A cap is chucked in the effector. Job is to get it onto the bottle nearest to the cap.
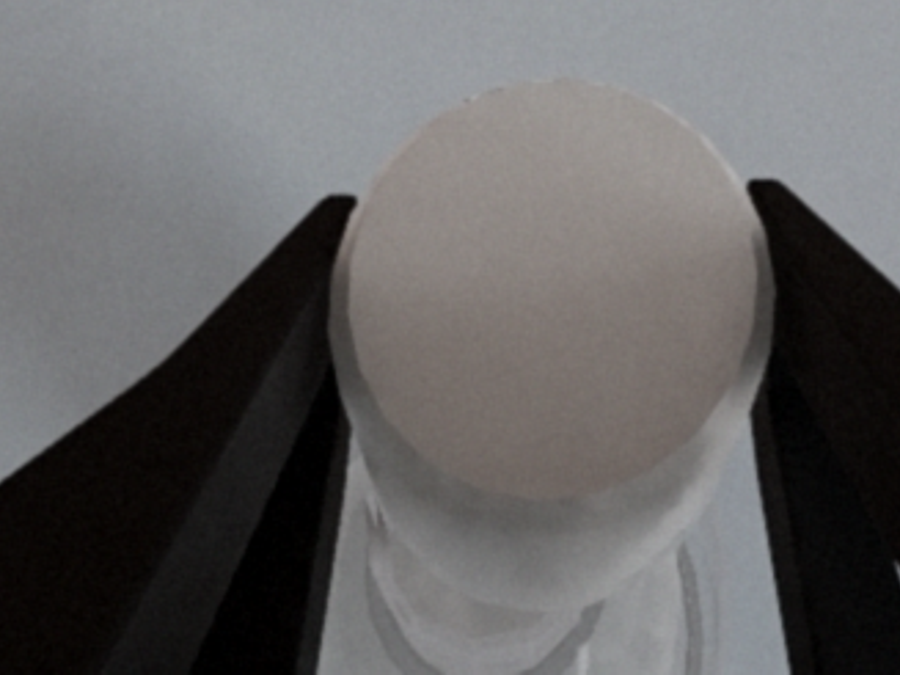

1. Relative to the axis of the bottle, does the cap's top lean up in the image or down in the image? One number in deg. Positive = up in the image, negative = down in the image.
0

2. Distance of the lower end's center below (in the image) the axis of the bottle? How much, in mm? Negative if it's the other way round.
1

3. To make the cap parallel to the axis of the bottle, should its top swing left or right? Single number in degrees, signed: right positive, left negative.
1

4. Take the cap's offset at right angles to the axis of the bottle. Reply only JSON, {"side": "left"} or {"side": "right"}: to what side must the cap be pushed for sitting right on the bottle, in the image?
{"side": "left"}

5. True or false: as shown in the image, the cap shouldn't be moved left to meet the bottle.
False

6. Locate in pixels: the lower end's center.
(548, 388)

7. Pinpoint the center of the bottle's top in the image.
(486, 507)

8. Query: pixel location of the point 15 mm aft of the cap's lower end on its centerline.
(549, 333)

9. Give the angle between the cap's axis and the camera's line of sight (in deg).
17°

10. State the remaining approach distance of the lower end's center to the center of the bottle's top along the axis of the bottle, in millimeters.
Can't tell exactly from nearly end-on: about 36 to 55 mm. A side view would settle it.

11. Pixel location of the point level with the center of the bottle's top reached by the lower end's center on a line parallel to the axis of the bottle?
(537, 514)

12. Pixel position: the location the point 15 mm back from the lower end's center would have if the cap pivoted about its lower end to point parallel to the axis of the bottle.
(553, 334)
